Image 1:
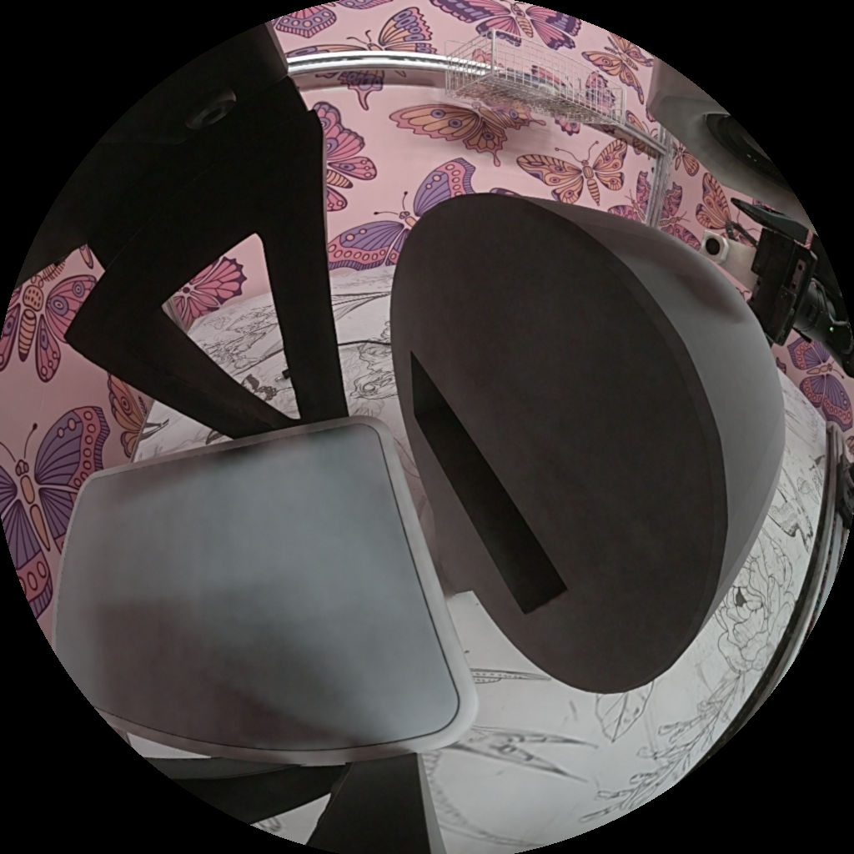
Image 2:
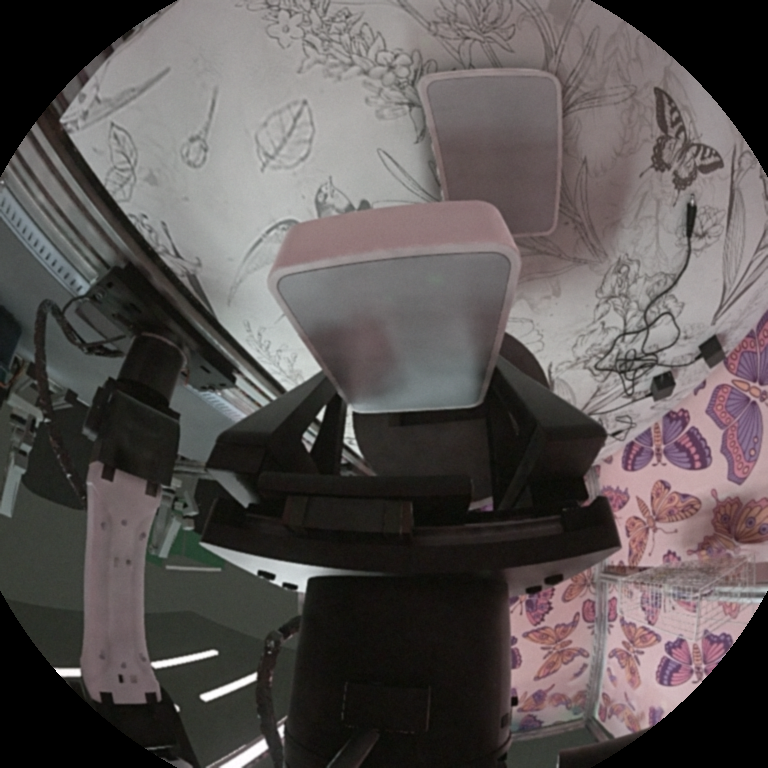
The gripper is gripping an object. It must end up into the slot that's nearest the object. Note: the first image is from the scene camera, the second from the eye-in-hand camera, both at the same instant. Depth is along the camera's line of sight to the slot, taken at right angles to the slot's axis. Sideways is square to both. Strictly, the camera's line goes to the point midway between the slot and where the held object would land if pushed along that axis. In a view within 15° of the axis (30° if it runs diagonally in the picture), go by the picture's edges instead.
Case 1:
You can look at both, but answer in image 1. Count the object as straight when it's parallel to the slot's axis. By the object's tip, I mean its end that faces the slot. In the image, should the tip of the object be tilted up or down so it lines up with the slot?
up
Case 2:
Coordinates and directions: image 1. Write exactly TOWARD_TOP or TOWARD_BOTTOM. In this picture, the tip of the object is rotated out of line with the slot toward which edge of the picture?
TOWARD_BOTTOM
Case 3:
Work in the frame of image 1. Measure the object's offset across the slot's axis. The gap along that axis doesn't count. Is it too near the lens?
Yes
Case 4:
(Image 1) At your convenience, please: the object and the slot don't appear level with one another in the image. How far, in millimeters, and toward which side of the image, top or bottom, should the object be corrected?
Toward the top, 15 mm
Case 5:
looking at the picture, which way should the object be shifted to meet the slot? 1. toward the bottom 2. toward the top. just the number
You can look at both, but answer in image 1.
2
